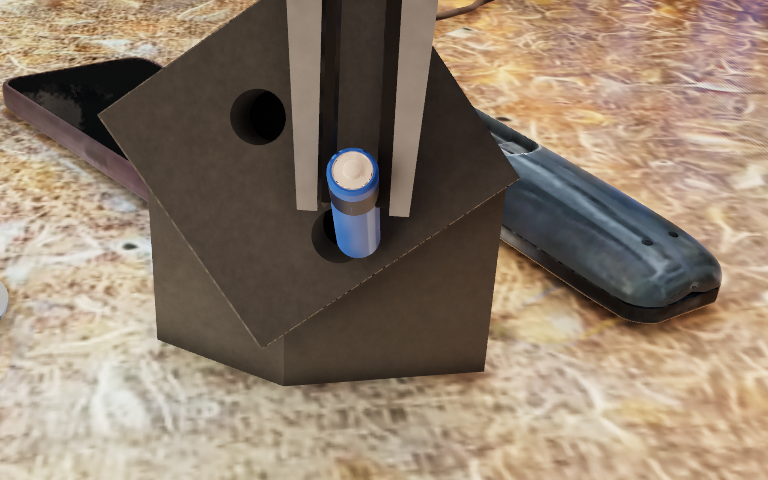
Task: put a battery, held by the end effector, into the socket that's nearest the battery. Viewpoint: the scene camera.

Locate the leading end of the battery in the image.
(358, 238)

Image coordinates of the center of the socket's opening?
(339, 235)

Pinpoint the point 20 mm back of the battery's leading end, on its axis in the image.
(355, 208)

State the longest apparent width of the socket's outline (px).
56 px

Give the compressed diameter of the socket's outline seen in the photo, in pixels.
54 px

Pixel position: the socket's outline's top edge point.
(338, 208)

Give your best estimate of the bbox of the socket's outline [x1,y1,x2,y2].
[311, 208, 366, 263]

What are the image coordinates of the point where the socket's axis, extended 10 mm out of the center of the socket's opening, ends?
(334, 241)

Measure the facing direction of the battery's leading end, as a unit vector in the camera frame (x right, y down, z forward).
[0.00, 0.31, 0.95]

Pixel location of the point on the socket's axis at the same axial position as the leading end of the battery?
(338, 237)

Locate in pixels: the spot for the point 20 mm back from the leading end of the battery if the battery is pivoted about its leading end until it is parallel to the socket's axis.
(351, 250)

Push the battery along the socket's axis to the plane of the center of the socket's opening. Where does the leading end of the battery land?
(359, 237)

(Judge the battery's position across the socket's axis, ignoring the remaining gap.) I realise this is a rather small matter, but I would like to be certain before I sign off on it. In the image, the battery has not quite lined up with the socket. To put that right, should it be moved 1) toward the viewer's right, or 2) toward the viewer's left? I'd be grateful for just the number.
2

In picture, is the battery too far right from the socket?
Yes

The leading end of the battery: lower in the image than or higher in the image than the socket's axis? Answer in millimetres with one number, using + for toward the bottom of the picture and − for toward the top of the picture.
0.3

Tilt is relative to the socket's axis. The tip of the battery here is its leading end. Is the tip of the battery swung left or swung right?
It's swung left.

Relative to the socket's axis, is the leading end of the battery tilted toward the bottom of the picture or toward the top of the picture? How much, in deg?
down, 26 degrees

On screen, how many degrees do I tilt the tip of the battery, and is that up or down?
26°, up
